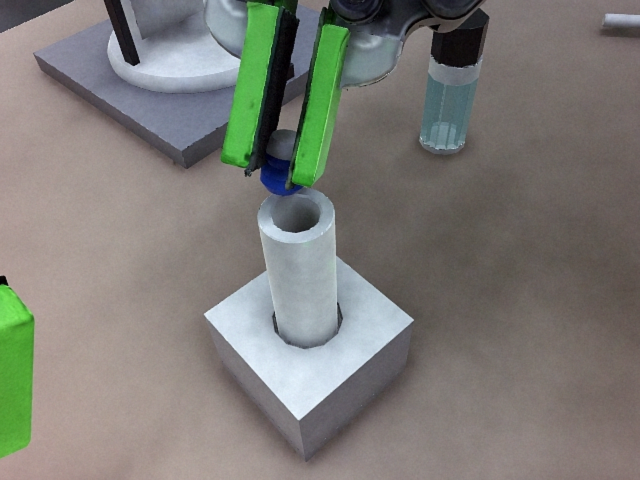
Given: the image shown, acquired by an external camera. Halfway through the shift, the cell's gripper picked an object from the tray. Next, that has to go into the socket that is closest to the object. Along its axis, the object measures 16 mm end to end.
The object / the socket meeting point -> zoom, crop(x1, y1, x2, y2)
crop(200, 110, 350, 260)
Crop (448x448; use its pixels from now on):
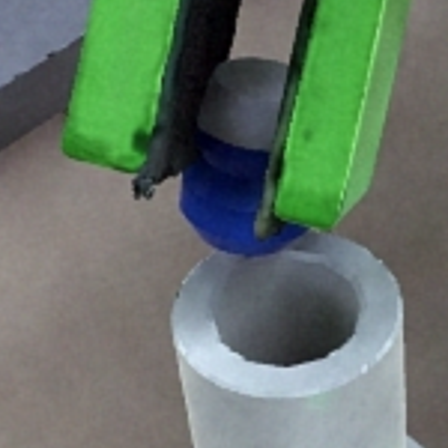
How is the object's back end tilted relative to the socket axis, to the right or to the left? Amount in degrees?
Right, 13°
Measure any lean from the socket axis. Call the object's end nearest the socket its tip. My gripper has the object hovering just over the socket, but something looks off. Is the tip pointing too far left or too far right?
Too far left.
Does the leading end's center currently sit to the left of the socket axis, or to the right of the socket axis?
Left
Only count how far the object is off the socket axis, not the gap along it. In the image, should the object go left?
No
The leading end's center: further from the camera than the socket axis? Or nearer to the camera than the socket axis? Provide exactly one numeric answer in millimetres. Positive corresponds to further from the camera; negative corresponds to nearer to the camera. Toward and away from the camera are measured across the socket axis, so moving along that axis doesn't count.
9
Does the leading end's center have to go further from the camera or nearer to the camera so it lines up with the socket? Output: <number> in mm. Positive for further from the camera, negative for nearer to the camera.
-9
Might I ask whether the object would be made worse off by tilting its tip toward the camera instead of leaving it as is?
Yes
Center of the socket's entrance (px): [286, 307]
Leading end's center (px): [243, 231]
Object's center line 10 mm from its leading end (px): [256, 138]
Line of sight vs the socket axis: 44°
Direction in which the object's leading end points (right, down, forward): [-0.16, 0.81, 0.56]
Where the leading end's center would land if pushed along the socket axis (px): [245, 247]
